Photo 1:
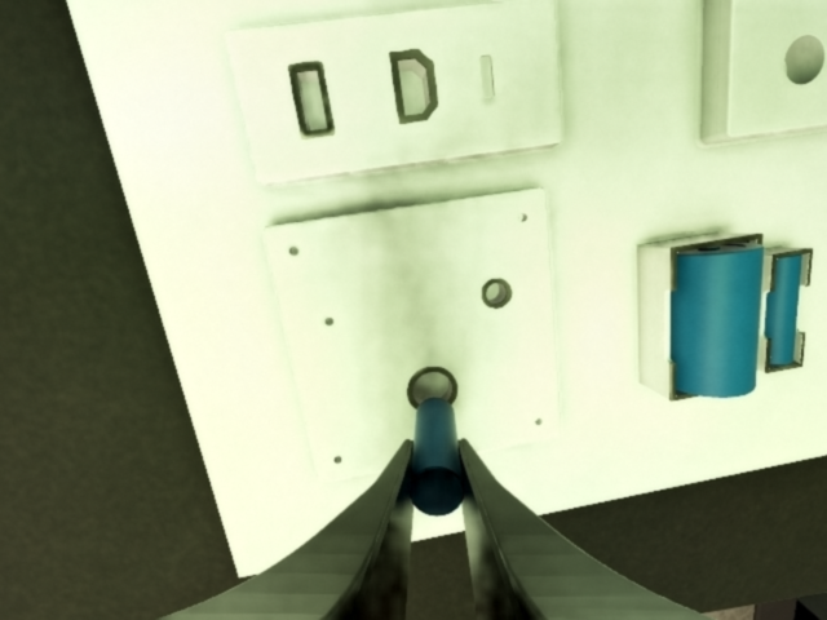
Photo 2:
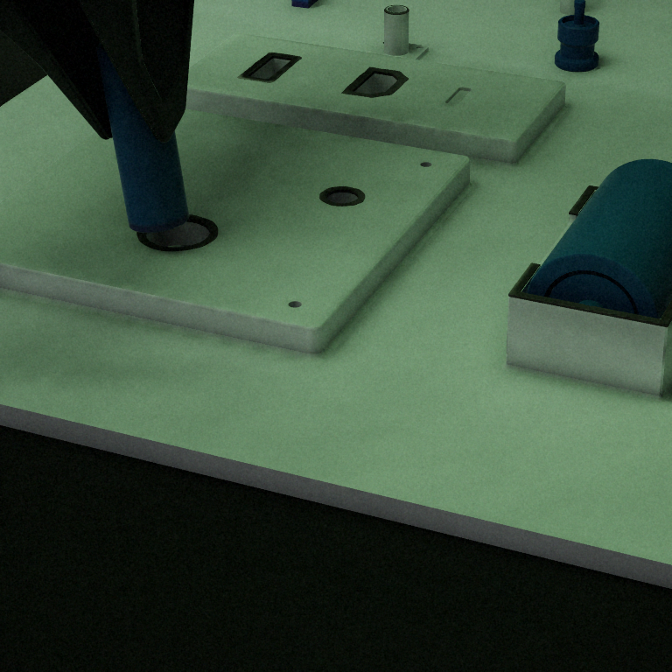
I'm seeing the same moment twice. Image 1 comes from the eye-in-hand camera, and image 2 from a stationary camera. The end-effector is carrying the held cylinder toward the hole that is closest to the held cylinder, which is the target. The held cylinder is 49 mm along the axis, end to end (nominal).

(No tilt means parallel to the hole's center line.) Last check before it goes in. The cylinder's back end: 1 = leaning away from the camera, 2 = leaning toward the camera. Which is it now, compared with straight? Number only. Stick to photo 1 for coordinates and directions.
2
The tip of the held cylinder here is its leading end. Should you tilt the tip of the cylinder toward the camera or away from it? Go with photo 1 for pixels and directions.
toward
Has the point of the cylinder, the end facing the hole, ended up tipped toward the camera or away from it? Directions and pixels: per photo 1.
Away from it
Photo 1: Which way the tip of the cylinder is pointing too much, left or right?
It points too much to the right.
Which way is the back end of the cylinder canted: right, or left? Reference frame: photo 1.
It's canted left.
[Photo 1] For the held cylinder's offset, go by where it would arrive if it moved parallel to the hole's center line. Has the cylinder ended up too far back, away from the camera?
Yes
